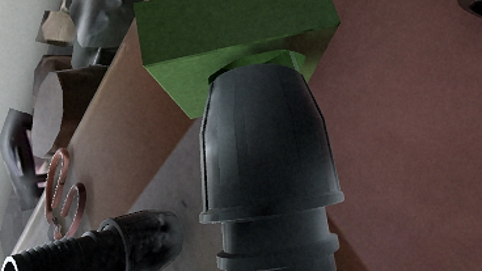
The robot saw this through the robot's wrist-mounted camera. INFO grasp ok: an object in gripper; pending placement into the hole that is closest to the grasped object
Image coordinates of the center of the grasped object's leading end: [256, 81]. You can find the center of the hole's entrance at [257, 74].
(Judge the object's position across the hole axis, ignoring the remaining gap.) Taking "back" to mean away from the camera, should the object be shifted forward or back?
back
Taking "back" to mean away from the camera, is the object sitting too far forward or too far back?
too far forward
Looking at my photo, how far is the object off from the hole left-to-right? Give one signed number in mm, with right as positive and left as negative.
-1.3 mm
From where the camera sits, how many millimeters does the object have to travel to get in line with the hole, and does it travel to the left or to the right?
1.3 mm, to the right
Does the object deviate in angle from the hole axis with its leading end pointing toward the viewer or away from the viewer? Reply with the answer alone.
Away
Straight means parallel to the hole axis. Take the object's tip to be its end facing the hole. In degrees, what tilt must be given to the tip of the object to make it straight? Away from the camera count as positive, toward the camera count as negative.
-3°
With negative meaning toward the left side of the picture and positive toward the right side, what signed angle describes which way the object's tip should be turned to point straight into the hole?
-7°
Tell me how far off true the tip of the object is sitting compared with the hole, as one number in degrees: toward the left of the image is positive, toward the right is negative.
-7°
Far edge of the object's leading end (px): [259, 95]
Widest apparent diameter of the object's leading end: 91 px
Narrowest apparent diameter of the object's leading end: 33 px
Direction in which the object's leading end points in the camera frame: [-0.14, -0.92, 0.35]
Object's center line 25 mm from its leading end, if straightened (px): [273, 145]
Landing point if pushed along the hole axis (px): [252, 66]
